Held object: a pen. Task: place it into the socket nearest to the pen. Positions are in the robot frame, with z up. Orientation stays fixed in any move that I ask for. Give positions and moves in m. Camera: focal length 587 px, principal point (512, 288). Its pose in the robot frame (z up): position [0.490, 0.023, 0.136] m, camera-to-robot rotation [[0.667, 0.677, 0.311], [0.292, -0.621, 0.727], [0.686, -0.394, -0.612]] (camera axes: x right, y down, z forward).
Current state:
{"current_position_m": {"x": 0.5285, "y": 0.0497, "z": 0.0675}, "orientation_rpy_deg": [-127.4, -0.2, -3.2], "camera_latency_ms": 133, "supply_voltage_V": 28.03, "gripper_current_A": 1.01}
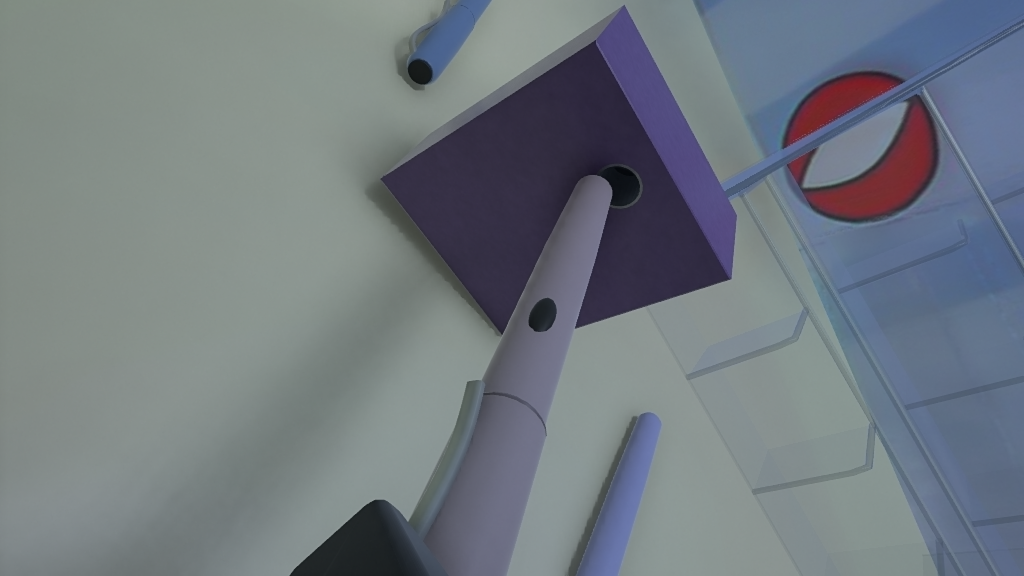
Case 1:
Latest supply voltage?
28.03 V
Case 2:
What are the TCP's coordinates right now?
{"x": 0.5285, "y": 0.0497, "z": 0.0675}
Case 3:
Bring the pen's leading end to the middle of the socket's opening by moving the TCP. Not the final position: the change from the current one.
{"x": 0.0038, "y": 0.0028, "z": 0.0042}
